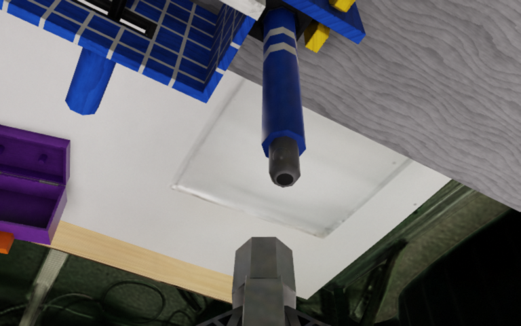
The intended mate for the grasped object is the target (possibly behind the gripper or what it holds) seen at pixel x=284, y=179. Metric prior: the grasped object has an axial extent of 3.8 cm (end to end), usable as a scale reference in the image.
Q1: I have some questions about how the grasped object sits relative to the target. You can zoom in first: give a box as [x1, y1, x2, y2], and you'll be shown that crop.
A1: [200, 116, 410, 326]
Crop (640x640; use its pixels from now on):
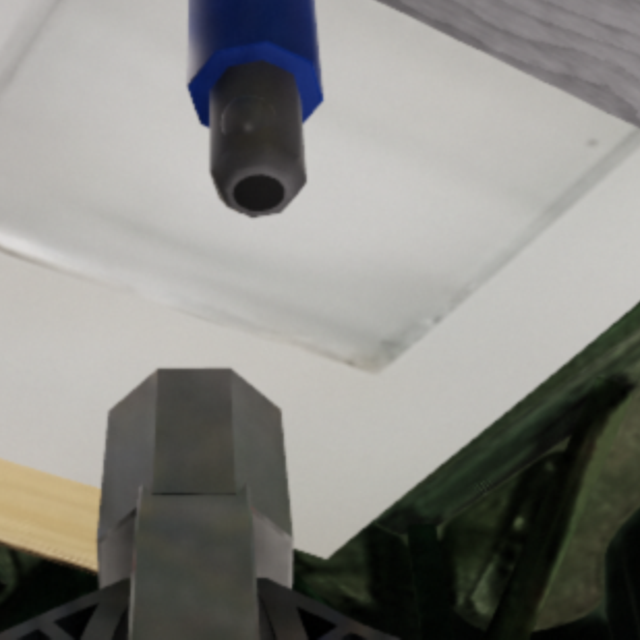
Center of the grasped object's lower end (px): [195, 437]
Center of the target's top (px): [258, 193]
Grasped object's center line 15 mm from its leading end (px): [195, 548]
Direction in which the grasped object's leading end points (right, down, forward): [0.01, -0.43, 0.90]
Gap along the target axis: 9 mm
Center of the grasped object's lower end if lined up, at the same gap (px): [261, 269]
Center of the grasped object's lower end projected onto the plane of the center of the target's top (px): [195, 362]

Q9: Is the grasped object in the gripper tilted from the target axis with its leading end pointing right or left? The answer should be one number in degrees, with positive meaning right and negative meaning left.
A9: -1

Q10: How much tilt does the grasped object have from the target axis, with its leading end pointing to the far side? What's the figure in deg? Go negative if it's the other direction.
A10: 17

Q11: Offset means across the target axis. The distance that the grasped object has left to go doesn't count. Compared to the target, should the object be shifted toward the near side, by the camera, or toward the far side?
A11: Toward the near side, 23 mm.
